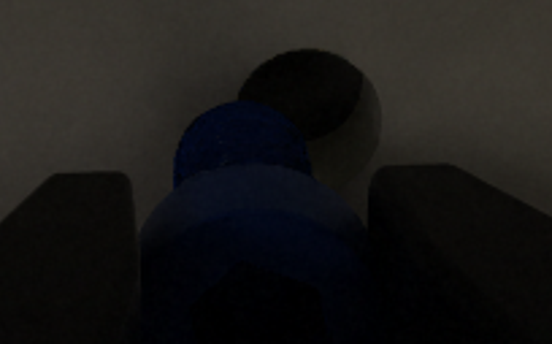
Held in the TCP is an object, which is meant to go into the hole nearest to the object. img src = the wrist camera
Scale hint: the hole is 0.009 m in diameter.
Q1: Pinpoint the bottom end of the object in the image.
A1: (241, 162)
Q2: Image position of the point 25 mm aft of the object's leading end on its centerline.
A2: (255, 313)
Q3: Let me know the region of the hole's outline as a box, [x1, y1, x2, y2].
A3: [235, 50, 380, 192]
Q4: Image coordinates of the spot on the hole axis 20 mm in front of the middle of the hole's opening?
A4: (327, 202)
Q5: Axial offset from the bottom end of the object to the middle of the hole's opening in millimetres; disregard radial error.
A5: Unclear when looking along the axis: roughly 0 to 14 mm. A side view would help.
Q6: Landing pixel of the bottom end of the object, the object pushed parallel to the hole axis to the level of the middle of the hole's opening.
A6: (240, 154)
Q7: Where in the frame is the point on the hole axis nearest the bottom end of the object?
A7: (309, 128)
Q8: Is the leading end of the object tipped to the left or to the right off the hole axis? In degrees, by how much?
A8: 0°
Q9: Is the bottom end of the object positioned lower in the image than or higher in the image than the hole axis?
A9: lower
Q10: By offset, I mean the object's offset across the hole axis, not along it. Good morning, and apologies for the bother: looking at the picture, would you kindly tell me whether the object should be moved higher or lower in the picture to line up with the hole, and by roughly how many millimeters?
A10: Higher, by 2.2 mm
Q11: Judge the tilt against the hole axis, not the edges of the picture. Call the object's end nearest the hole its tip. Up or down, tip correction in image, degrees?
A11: Down 4°
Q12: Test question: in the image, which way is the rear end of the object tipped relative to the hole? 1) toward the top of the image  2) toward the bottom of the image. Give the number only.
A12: 2
